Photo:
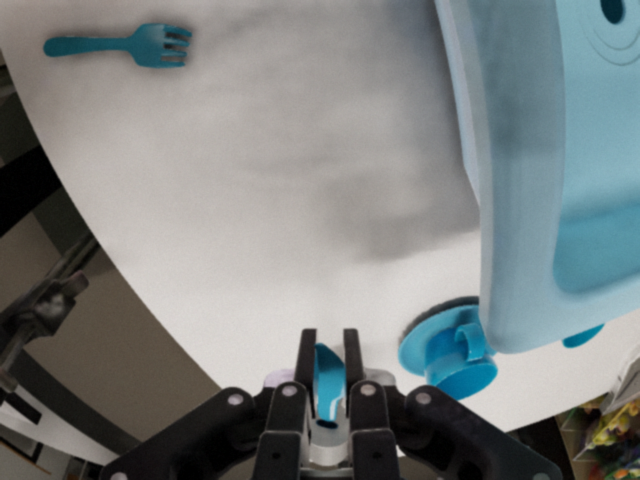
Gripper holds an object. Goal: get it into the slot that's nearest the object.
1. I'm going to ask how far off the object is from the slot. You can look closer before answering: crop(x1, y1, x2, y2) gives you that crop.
crop(280, 350, 380, 450)
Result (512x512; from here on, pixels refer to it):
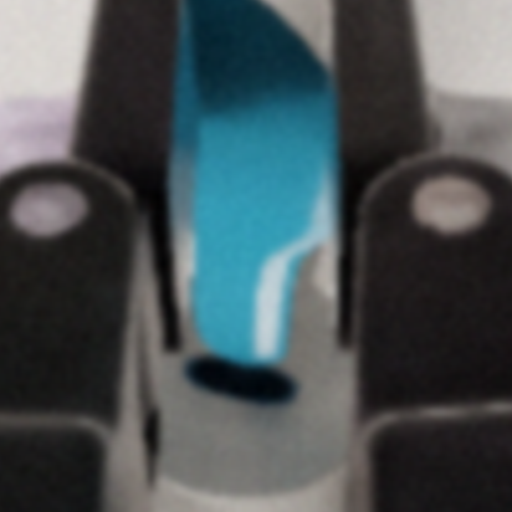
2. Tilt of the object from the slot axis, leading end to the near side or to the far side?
Far side
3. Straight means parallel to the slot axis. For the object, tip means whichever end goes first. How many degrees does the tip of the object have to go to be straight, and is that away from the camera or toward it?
7.2°, toward the camera
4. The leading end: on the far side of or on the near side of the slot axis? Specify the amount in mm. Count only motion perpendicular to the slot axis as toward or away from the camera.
1.8 mm to the far side
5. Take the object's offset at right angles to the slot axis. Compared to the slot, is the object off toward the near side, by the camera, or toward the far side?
Toward the far side, 1.8 mm.
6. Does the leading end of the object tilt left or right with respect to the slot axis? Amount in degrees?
0.7° left
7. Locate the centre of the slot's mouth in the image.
(240, 379)
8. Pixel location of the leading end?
(242, 356)
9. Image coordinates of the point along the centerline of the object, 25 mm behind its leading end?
(244, 298)
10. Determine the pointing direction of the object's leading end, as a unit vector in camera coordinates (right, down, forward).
[0.01, 0.75, 0.67]
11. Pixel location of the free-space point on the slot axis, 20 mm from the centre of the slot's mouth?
(239, 318)
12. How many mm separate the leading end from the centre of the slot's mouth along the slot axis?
3.7 mm
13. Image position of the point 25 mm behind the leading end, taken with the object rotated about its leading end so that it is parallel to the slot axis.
(242, 275)
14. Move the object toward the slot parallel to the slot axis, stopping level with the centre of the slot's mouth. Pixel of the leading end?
(242, 367)
